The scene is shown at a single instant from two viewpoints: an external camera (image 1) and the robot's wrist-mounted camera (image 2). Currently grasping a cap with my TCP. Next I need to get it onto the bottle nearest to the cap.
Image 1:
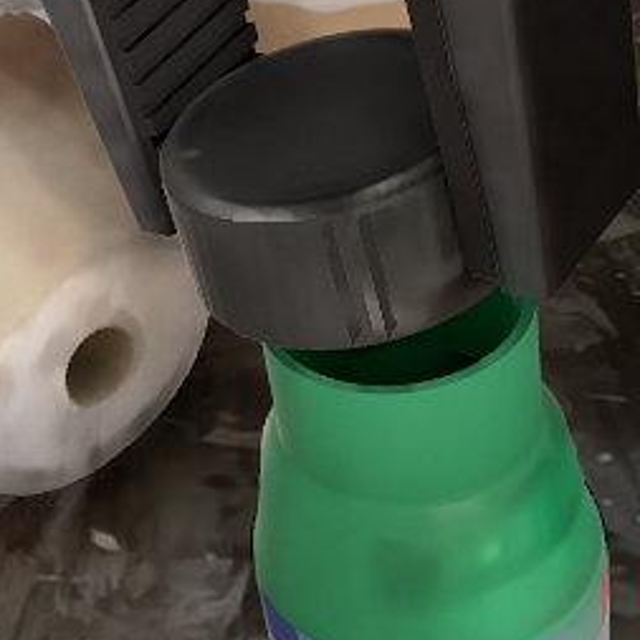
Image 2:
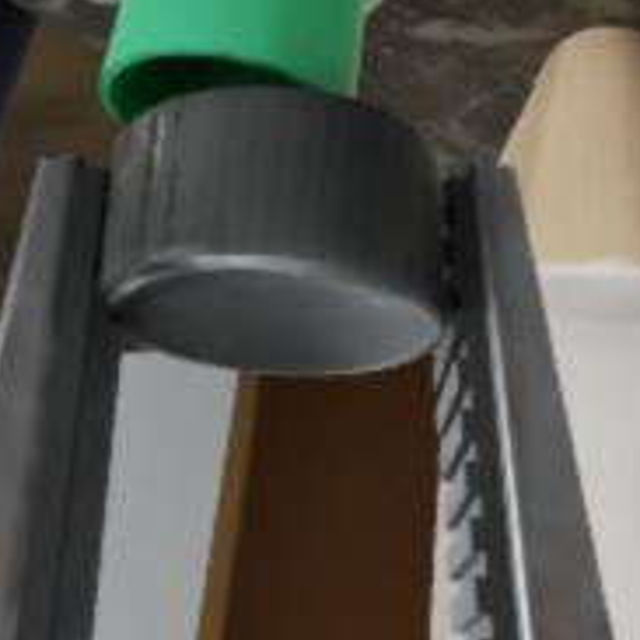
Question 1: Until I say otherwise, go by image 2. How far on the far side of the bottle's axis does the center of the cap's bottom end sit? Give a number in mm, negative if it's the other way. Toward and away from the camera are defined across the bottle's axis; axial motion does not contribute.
3.4
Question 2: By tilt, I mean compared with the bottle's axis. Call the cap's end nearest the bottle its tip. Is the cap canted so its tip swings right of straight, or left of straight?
Left
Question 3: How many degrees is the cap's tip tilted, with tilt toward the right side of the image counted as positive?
-6°
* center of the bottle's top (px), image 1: [392, 302]
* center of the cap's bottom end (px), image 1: [357, 245]
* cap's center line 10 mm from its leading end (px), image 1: [337, 171]
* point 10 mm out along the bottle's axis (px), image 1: [383, 229]
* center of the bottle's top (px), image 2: [223, 114]
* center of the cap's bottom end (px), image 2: [276, 163]
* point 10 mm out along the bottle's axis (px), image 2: [205, 202]
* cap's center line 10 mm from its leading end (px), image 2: [273, 254]
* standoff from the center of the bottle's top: 2.8 mm
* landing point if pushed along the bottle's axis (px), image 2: [280, 139]
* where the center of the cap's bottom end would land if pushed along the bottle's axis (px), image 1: [359, 264]
